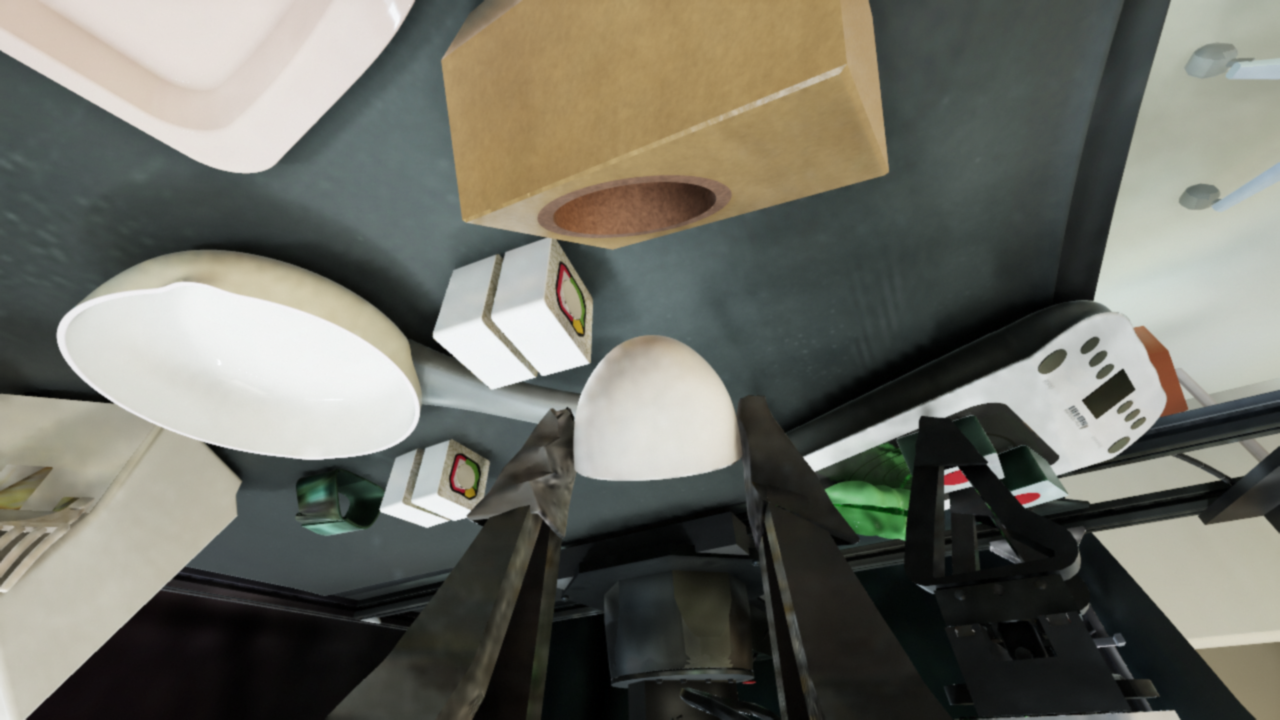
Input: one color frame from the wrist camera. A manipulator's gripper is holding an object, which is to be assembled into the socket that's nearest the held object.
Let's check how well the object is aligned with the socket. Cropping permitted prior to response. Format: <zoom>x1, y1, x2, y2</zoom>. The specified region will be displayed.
<zoom>410, 110, 900, 600</zoom>
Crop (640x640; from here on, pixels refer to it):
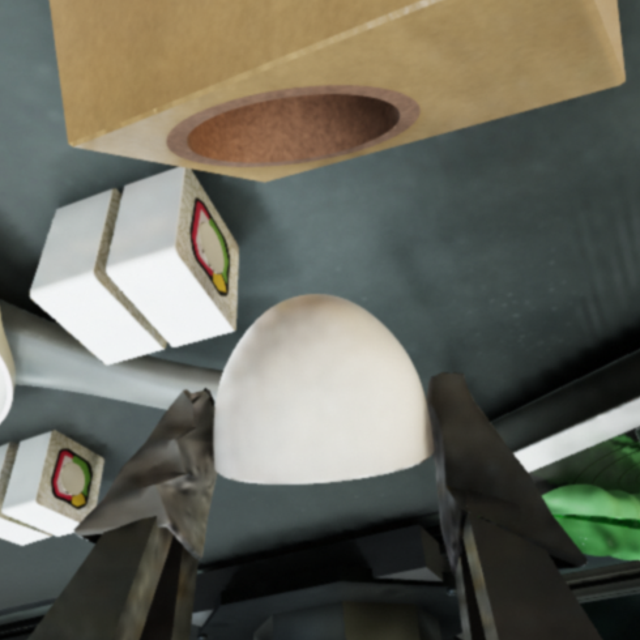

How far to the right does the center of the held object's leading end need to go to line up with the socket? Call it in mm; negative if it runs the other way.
+0.7

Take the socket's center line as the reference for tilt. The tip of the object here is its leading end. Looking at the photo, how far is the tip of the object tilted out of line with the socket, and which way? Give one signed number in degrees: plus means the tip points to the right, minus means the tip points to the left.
2°

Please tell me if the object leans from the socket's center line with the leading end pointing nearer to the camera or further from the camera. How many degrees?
3° further

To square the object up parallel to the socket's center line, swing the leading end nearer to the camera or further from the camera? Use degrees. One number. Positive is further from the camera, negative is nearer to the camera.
-3

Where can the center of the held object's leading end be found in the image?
(309, 294)

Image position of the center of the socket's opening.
(293, 133)

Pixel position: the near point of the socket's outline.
(289, 97)

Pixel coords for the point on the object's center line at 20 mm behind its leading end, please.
(319, 404)

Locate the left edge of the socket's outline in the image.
(188, 147)

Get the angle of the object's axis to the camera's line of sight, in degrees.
86

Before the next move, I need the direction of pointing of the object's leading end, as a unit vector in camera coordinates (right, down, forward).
[-0.09, -1.00, 0.03]

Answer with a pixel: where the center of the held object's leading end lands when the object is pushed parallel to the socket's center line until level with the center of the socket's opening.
(289, 133)
